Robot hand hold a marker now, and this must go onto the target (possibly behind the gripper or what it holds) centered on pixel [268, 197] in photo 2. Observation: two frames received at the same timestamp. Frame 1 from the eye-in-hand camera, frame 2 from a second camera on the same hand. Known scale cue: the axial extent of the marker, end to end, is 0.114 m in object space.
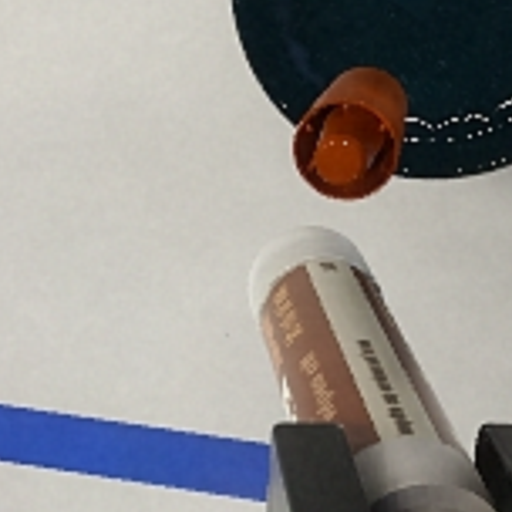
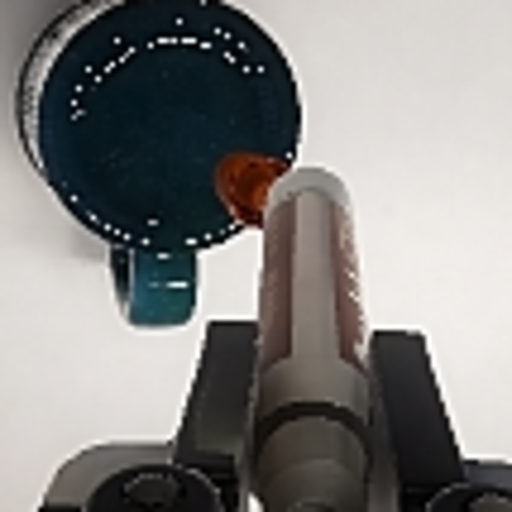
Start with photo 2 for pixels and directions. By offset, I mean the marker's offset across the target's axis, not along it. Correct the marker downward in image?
Yes
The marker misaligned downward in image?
No
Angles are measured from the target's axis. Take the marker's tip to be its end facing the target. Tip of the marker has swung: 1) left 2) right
2
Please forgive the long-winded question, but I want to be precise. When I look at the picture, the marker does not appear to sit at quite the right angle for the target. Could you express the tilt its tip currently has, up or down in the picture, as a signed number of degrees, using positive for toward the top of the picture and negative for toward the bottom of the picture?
+8°
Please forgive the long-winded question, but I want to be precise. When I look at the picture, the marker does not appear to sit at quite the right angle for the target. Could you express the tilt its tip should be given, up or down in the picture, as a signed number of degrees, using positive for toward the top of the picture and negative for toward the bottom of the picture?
-8°
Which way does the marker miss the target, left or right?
left
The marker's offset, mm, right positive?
-1.5 mm
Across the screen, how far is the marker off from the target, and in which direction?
1.5 mm to the left
